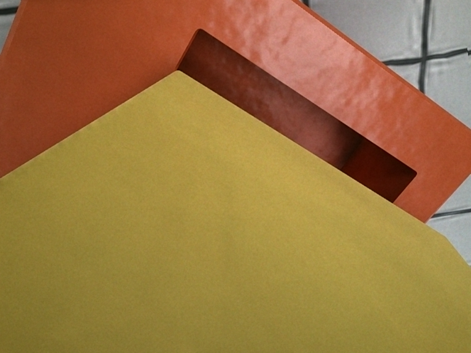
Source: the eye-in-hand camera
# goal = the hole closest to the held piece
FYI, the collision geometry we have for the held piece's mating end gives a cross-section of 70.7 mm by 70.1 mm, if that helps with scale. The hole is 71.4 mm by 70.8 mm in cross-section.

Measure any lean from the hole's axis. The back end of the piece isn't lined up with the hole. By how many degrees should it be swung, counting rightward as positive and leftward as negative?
+9°
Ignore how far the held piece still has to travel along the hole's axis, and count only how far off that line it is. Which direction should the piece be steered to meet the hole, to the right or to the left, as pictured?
It should be steered to the right.
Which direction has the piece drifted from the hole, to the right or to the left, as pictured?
It has drifted to the left.
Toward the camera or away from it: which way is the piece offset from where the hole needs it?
Away
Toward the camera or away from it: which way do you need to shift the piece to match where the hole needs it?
Toward
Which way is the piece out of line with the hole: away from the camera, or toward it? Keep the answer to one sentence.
It is out of line away from the camera.
